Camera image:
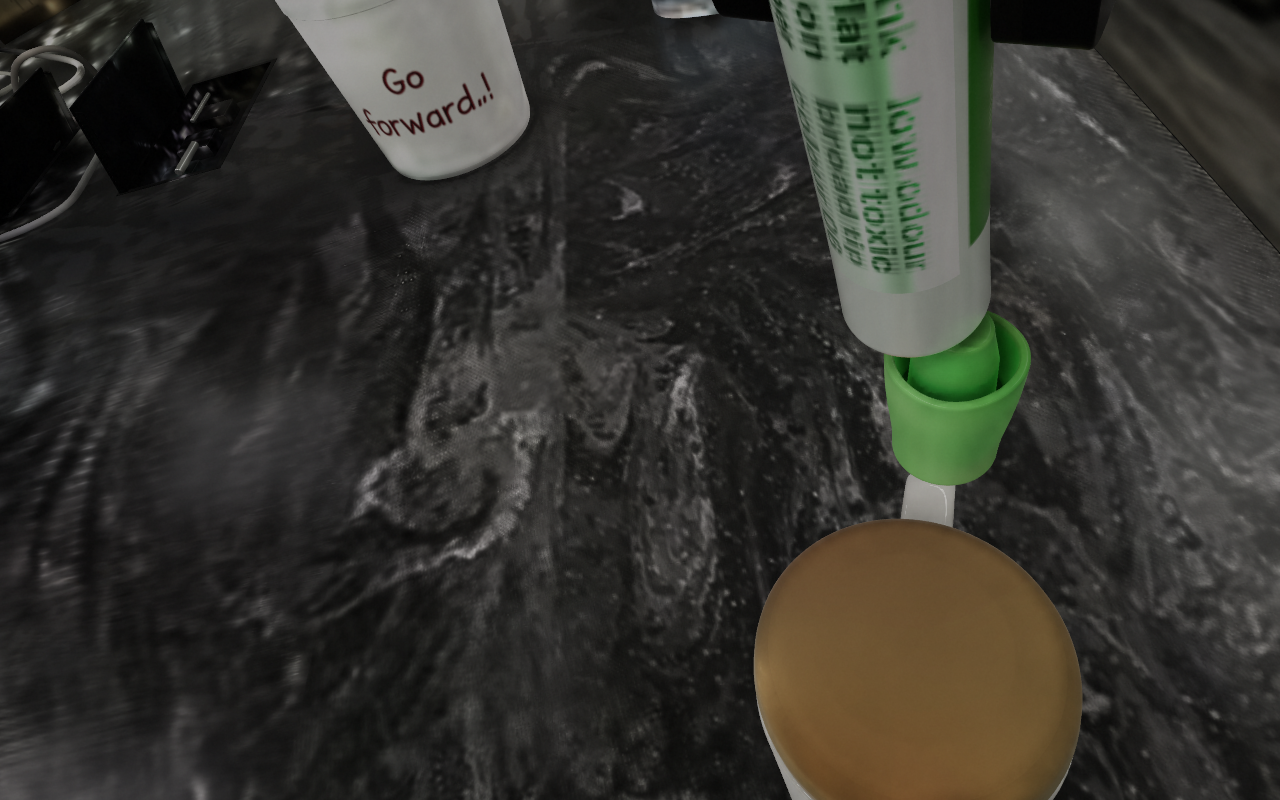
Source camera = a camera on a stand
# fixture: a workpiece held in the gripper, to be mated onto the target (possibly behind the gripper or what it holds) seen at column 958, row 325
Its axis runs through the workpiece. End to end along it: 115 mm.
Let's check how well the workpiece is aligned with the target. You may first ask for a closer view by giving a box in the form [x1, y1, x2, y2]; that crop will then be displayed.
[700, 50, 1050, 400]
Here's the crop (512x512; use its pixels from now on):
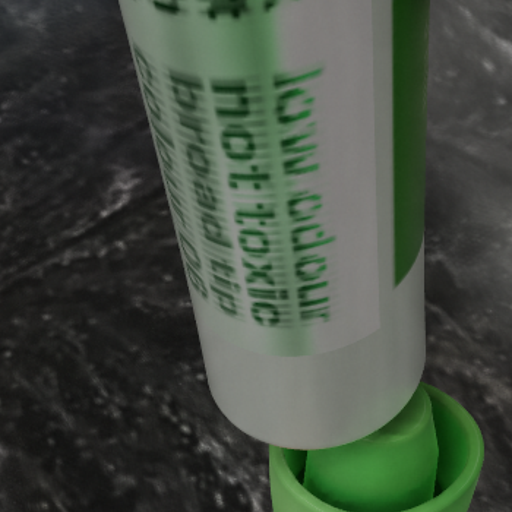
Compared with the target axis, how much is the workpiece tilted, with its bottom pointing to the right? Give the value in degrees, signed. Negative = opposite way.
4
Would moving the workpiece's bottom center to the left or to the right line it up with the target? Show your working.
Bottom at (312, 362), target at (377, 403)
Gap along the axis ≈ 3.5 mm
Pushed straight on, it lands at (311, 389)
Its miss has a component of 67.4 px to the left
Scale that way ≈ 11.76 px/mm
Offset = 67.4 / 11.76 = 5.7 mm
Answer: right
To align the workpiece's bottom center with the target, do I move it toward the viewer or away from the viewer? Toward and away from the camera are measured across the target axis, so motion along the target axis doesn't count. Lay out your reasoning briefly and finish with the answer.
Bottom at (312, 362), target at (377, 403)
Gap along the axis ≈ 3.5 mm
Pushed straight on, it lands at (311, 389)
Its miss has a component of 11.5 px away from the viewer
Scale that way ≈ 8.14 px/mm
Offset = 11.5 / 8.14 = 1.4 mm
Answer: toward
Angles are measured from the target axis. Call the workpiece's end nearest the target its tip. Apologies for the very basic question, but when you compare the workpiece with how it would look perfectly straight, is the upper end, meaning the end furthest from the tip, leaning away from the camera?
No
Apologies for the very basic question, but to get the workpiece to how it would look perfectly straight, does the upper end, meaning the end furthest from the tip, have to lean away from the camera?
Yes
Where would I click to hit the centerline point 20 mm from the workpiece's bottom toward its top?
(296, 220)
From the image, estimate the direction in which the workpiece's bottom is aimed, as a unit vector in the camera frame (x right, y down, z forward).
[0.36, 0.42, 0.83]
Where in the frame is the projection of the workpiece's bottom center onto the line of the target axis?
(381, 376)
